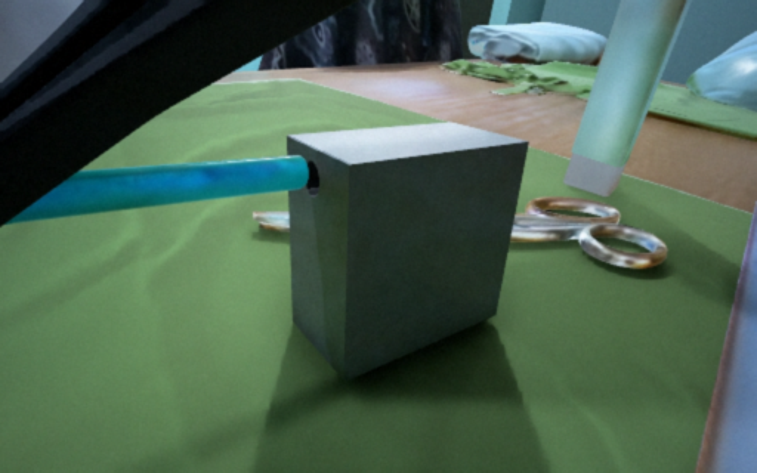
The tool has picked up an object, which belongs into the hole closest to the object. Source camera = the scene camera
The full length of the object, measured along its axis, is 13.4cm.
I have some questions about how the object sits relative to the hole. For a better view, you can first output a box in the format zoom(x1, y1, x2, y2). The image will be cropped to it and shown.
zoom(170, 50, 350, 230)
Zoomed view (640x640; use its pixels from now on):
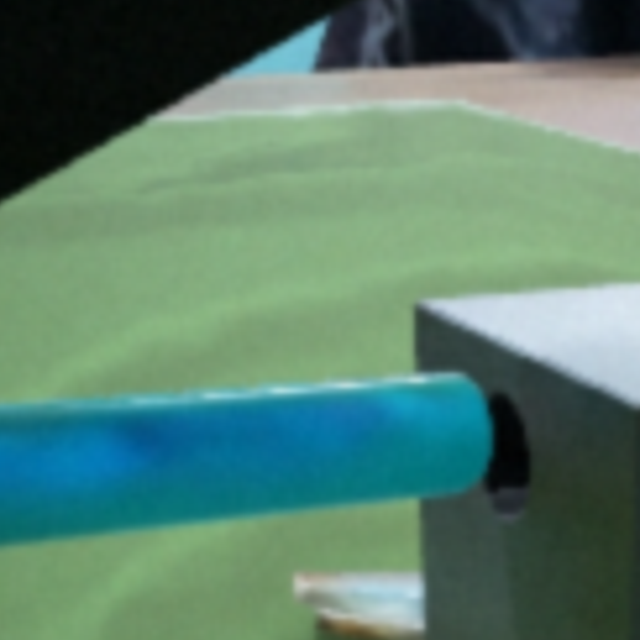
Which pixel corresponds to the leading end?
[472, 431]
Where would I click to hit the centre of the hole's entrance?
[503, 457]
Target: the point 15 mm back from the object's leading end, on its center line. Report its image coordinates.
[245, 453]
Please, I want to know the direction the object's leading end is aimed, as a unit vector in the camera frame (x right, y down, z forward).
[0.81, -0.17, 0.56]
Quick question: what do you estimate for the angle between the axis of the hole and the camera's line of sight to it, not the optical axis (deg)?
64
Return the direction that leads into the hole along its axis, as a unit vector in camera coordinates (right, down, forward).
[0.81, -0.20, 0.55]
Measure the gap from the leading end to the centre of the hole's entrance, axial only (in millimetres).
2.7
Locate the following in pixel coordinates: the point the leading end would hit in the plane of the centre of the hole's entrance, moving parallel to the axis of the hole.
[510, 426]
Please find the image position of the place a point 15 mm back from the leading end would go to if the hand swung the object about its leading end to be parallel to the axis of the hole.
[245, 461]
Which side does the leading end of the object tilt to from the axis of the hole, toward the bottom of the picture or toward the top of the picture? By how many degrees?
2 degrees down
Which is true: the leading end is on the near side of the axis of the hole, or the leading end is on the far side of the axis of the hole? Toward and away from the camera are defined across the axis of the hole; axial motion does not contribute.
near side
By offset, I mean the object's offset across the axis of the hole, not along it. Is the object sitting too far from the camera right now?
No
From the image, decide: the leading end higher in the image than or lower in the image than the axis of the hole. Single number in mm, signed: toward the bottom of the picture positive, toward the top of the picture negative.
-2.0
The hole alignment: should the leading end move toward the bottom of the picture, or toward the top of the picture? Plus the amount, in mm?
2.0 mm down
